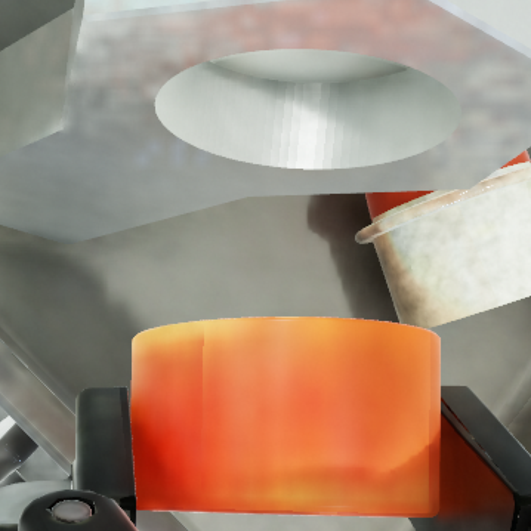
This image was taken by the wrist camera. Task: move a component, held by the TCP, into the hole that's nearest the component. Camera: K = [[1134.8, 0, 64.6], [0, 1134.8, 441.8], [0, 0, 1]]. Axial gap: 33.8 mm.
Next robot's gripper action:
Swing the component's rear end 5° to the left and 3° nearer to the camera, pivoting on its leading end. Shift the component 1.8 mm further from the camera. Then slide it straight in.
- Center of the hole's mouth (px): [303, 116]
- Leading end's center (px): [282, 340]
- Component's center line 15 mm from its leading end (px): [281, 445]
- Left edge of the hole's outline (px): [155, 110]
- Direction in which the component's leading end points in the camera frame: [0.02, -1.00, 0.05]
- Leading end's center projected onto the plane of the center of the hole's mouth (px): [304, 111]
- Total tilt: 6°
